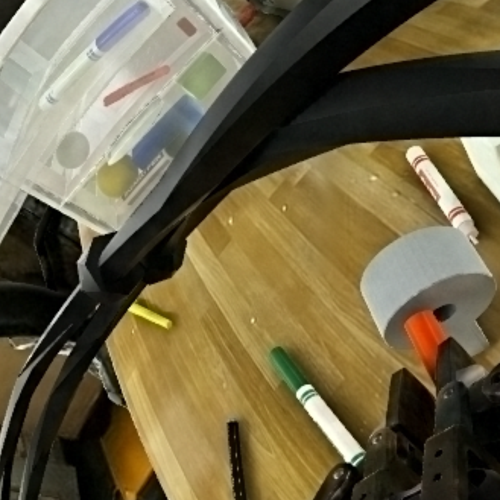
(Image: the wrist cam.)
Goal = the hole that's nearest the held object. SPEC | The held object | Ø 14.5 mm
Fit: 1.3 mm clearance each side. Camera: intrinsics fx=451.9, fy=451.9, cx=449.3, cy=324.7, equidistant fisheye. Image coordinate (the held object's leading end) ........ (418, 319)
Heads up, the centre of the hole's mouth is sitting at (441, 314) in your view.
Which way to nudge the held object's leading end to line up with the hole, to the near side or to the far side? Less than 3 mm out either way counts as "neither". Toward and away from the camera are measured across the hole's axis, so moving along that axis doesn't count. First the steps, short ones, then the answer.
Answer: Leading end at (418, 319), hole at (441, 314)
Gap along the axis ≈ 5.2 mm
Pushed straight in, it lands at (413, 310)
Its miss has a component of 17.0 px to the near side
Scale that way ≈ 0.92 px/mm
Offset = 17.0 / 0.92 = 18.5 mm
Final answer: far side
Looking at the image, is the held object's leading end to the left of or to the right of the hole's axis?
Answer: left
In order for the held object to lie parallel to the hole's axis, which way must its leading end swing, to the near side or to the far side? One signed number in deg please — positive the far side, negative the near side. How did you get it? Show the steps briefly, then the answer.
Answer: Leading end at (418, 319)
10 mm back along its center line: (427, 337)
If it were straight, that would be at (427, 336)
The difference has a component of 0.6 px to the far side
At about 0.89 px/mm, that's 0.6 / 0.89 = 0.7 mm
Its back end leans asin(0.7 / 10) = 4° that way, so its leading end points to the near side
Final answer: 4
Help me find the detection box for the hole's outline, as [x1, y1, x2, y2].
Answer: [426, 303, 456, 324]
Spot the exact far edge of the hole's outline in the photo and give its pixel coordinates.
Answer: (444, 320)
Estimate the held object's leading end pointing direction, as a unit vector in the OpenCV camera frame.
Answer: [-0.45, -0.83, 0.34]
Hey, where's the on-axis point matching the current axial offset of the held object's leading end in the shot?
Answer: (446, 322)
